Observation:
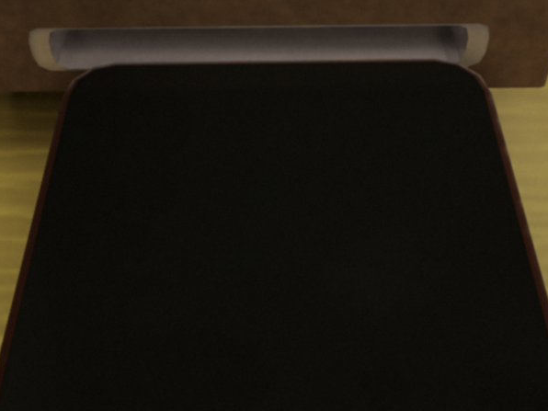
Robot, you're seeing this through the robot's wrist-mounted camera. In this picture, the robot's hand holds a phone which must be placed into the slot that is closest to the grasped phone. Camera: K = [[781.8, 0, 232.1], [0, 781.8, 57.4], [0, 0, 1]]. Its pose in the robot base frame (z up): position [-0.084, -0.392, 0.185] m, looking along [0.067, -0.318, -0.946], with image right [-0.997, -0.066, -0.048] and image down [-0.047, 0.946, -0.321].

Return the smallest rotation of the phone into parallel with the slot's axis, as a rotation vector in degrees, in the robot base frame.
[3, 0, 0]
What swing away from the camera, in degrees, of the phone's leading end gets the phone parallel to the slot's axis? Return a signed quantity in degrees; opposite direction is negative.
+3
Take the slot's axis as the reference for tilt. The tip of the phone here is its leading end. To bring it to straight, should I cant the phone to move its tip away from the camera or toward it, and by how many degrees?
Tip away from the camera, 3°
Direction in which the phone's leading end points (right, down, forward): [0.03, -0.71, 0.70]
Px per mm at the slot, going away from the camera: 4.2
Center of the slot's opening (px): (256, 47)
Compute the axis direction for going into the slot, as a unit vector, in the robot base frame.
[0.05, -0.87, -0.49]
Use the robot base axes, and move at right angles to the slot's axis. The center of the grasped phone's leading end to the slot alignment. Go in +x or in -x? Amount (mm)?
+x, 3.2 mm
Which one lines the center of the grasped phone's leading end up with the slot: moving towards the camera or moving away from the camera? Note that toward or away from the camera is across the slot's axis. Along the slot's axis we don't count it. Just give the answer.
Towards
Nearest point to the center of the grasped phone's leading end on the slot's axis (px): (256, 56)
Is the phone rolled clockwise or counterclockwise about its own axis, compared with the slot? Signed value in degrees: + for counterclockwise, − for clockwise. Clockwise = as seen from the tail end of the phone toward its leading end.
+1
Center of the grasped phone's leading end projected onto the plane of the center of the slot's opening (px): (273, 63)
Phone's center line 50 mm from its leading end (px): (276, 337)
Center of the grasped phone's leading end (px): (273, 71)
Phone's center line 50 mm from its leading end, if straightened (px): (278, 327)
